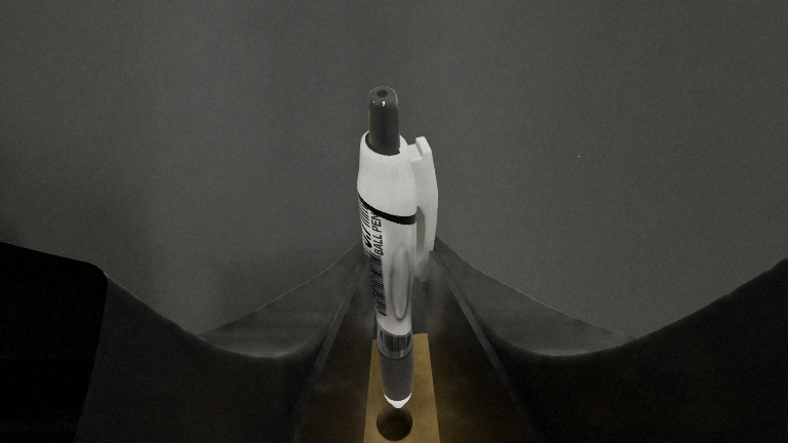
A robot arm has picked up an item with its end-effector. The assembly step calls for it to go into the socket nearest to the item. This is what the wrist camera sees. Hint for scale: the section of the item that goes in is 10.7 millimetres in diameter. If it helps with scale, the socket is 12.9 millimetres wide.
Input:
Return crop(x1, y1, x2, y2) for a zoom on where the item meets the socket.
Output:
crop(350, 330, 460, 440)
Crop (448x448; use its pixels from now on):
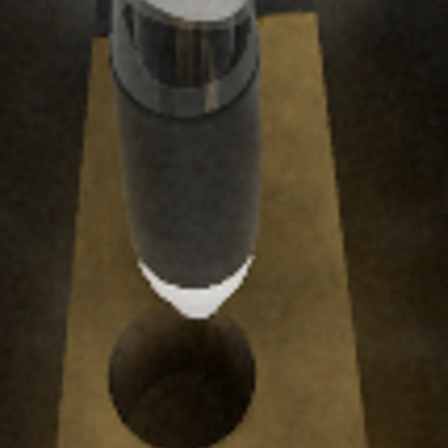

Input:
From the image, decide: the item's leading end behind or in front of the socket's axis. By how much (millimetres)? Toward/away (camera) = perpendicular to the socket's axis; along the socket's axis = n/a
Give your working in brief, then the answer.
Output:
Leading end at [197, 296], socket at [181, 374]
Gap along the axis ≈ 0.1 mm
Pushed straight in, it lands at [197, 297]
Its miss has a component of 74.0 px away from the viewer
Scale that way ≈ 11.6 px/mm
Offset = 74.0 / 11.6 = 6.4 mm
Final answer: behind, 6.4 mm

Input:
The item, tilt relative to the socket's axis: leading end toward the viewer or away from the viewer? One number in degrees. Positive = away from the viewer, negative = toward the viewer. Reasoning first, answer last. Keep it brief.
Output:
If it were straight, the item would be seen about 18° from end-on
It's seen about 17° from end-on
Its back end leans 18 - 17 = 1° toward the viewer, so its leading end points away from the viewer
Final answer: 1

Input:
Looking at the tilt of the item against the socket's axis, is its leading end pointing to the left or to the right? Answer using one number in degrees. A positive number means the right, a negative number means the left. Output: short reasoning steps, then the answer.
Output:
Leading end at [197, 296]
50 mm back along its center line: [186, 69]
If it were straight, that would be at [170, 66]
The difference has a component of 15.5 px to the right
At about 14.34 px/mm, that's 15.5 / 14.34 = 1.1 mm
Its back end leans asin(1.1 / 50) = 1° that way, so its leading end points to the left
Final answer: -1

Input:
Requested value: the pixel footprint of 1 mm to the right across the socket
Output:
11.5

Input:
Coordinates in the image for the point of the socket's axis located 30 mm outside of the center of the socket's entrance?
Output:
[164, 258]

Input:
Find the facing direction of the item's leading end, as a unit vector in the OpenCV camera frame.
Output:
[0.02, 0.61, 0.79]
